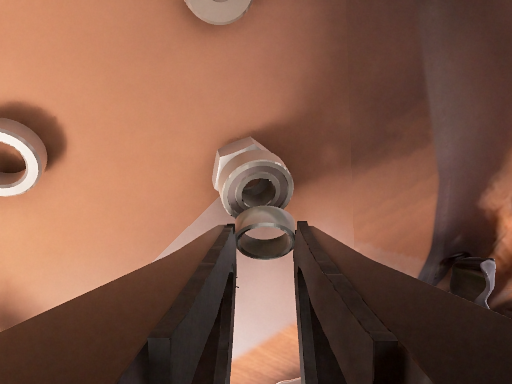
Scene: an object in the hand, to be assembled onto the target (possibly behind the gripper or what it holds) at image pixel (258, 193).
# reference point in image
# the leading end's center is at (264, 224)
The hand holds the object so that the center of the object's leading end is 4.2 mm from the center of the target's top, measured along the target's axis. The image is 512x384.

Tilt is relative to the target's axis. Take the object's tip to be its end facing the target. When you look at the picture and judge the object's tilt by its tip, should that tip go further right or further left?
The tip should go further left.

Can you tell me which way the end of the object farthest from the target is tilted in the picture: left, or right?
Left

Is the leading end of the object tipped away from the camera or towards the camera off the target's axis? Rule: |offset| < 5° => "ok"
Towards

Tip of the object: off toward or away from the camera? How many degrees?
Toward, 9.9°

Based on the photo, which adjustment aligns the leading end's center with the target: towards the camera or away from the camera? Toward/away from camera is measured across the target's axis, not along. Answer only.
Towards

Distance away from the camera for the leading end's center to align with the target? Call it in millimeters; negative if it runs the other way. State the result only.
-7.9
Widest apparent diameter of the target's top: 75 px
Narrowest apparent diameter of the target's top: 61 px
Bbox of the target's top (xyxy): [221, 160, 294, 223]
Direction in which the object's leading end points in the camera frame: [0.00, -0.73, 0.68]
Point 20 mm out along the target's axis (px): (276, 237)
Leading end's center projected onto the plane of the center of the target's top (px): (261, 215)
